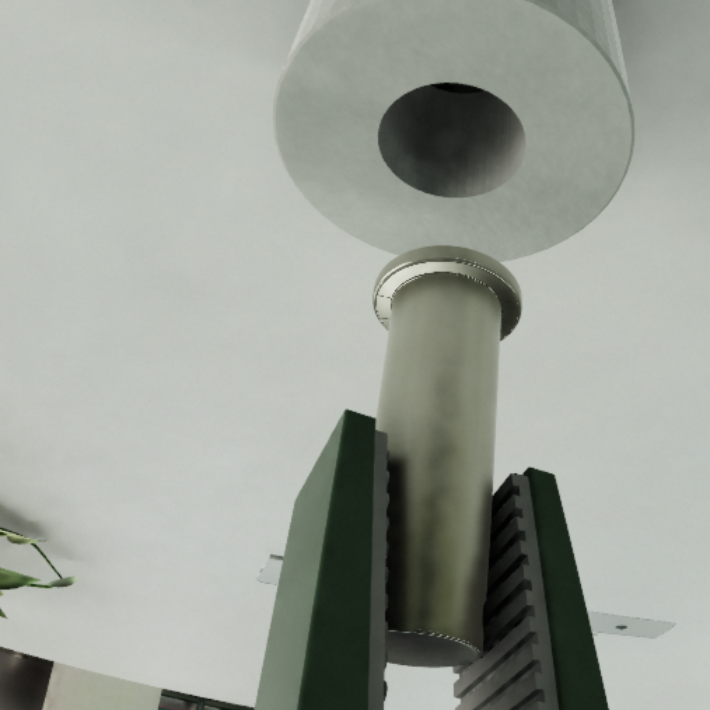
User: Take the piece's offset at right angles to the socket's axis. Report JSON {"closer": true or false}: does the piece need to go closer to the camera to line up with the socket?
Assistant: {"closer": true}
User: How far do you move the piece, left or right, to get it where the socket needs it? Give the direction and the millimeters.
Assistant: 2.1 mm left
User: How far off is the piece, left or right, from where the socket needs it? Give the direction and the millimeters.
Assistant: 2.1 mm right
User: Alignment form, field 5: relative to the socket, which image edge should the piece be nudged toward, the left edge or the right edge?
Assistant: Left edge
